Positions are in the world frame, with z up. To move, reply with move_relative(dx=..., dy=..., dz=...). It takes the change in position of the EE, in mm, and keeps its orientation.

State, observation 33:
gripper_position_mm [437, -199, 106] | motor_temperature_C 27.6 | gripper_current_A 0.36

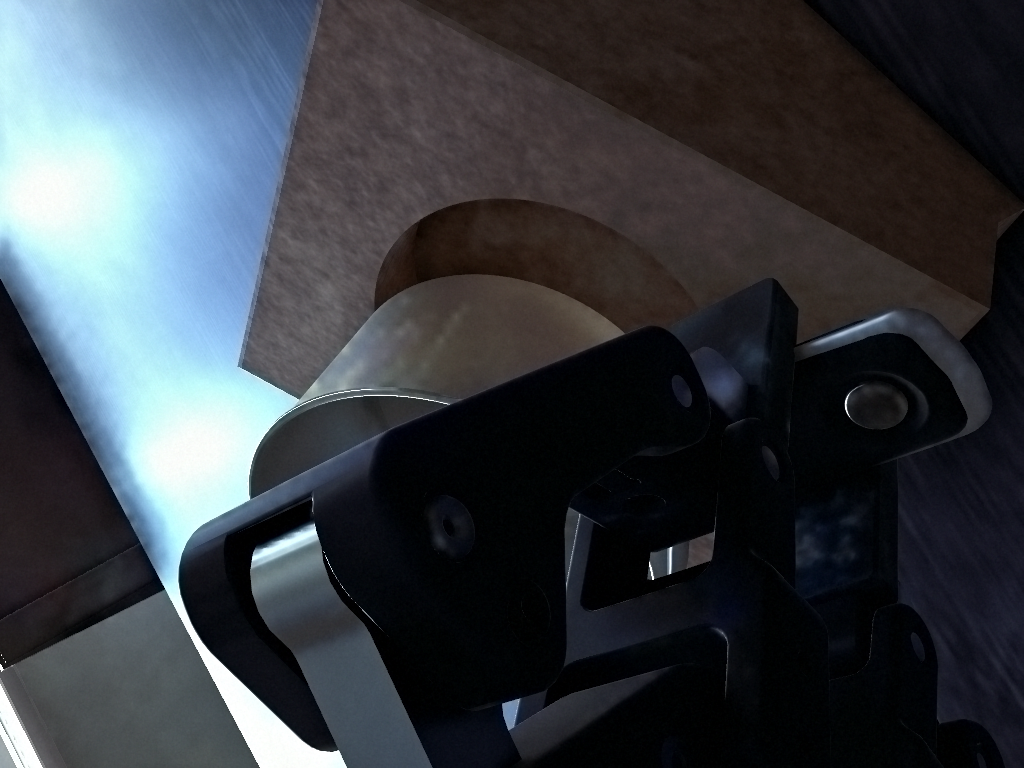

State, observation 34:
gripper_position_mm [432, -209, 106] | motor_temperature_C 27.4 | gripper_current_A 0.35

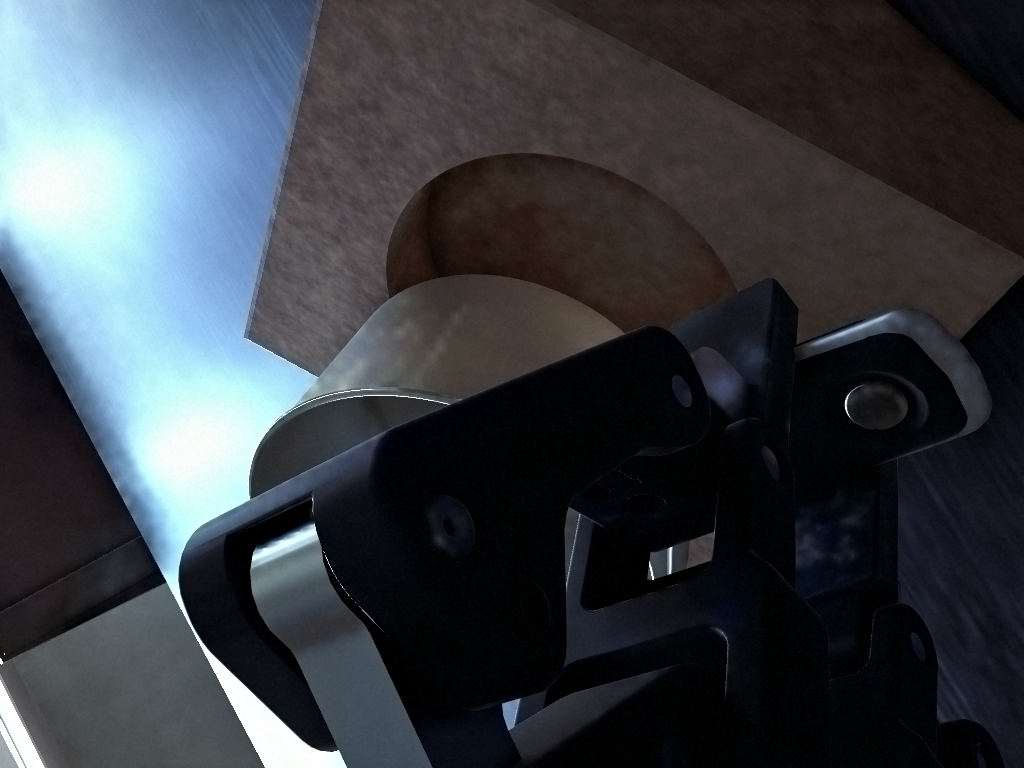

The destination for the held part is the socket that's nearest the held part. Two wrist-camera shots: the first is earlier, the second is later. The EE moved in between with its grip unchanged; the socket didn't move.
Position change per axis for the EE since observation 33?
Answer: [-5, -10, 0]
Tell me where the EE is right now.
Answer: [432, -209, 106]
